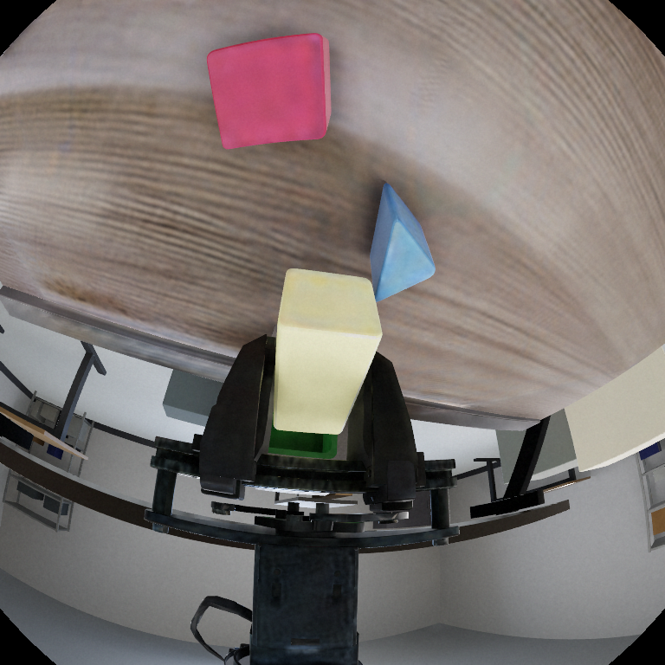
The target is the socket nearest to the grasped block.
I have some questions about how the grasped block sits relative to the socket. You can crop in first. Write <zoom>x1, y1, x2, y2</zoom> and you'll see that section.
<zoom>160, 270, 420, 530</zoom>
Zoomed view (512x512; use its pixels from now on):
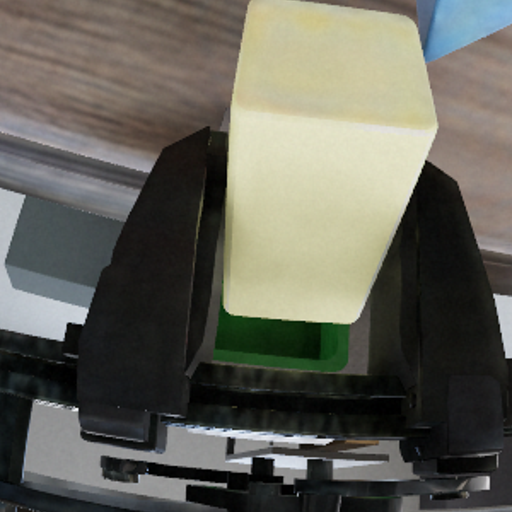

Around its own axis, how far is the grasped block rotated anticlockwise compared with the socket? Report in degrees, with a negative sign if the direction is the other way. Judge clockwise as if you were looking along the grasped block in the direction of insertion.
+1

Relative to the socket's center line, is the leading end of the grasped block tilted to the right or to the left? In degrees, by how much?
Right, 2 degrees

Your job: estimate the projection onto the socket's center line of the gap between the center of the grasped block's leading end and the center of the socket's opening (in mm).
21.6 mm

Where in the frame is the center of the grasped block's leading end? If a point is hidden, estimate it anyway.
[292, 263]

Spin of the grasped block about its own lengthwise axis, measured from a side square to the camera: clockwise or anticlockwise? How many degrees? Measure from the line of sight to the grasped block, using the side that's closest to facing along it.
Anticlockwise, 9 degrees

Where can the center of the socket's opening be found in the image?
[275, 292]

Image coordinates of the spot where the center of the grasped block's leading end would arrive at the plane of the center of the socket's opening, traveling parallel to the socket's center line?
[283, 294]

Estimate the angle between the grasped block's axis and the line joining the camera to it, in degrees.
32 degrees

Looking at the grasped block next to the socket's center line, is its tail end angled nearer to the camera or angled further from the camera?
Further

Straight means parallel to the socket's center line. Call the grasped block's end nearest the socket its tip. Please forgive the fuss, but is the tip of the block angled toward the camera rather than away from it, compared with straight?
Yes

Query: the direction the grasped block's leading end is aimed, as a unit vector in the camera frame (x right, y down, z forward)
[-0.17, 0.71, 0.69]

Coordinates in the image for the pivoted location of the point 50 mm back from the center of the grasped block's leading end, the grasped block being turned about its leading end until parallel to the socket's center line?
[330, 139]

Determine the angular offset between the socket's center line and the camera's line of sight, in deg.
20 degrees
